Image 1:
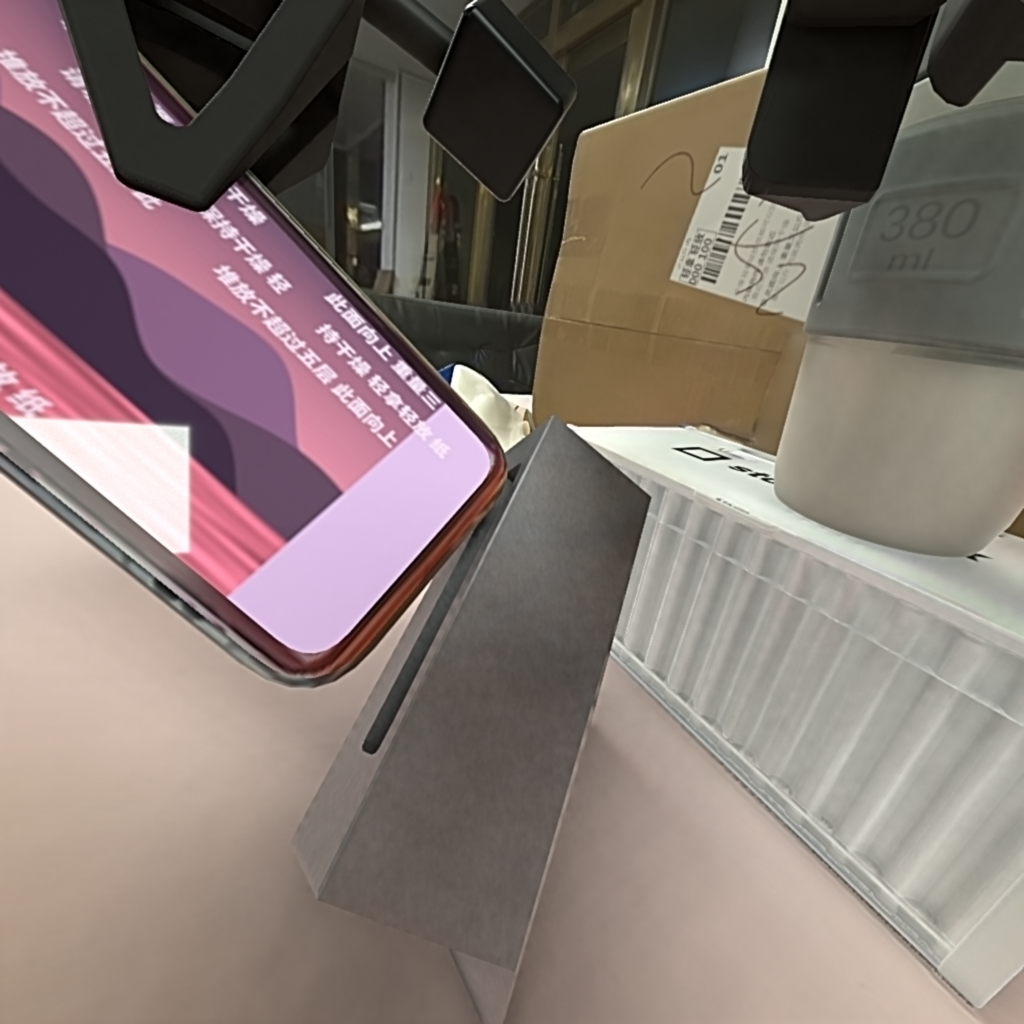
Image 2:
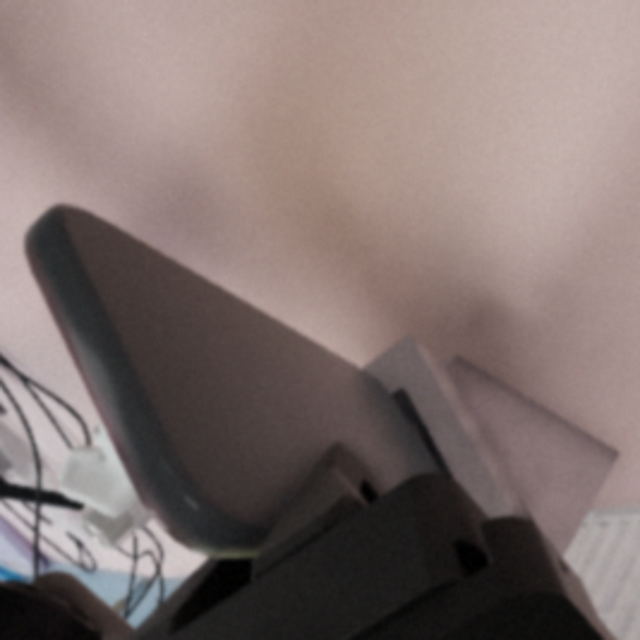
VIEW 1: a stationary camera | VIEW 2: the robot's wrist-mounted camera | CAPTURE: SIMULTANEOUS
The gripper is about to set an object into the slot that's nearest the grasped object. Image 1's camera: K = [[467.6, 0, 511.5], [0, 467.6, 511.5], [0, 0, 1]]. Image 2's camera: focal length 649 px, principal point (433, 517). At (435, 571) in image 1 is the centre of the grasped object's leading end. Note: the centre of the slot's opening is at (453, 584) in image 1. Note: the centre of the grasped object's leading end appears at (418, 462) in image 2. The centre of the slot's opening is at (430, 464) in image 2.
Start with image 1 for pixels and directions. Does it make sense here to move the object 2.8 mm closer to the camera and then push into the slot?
No. That move goes the wrong way. Tilt the object's back end 10° down in the image and 3° closer to the camera, pivoting on its leading end. Shift the object 2.8 mm farther from the camera. Then guide it straight in.
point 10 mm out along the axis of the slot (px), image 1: (419, 562)
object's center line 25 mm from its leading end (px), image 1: (355, 495)
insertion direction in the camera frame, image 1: [0.77, 0.57, 0.29]
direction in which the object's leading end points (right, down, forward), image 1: [0.68, 0.70, 0.20]
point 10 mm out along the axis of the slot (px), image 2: (421, 457)
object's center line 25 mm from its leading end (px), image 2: (396, 455)
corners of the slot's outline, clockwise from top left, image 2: (382, 401), (403, 385), (485, 535), (461, 550)
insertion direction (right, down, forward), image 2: [0.40, 0.19, 0.90]
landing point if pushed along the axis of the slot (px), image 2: (424, 466)
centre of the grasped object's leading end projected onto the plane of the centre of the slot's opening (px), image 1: (456, 585)
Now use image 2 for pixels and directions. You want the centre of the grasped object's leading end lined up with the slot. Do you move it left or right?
right
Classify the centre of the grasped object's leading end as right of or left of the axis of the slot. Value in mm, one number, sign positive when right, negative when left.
-2.7
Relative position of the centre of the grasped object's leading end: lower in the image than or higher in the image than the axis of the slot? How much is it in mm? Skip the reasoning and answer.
0.5 mm lower
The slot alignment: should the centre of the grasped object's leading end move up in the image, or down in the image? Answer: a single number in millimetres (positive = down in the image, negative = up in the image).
-0.5
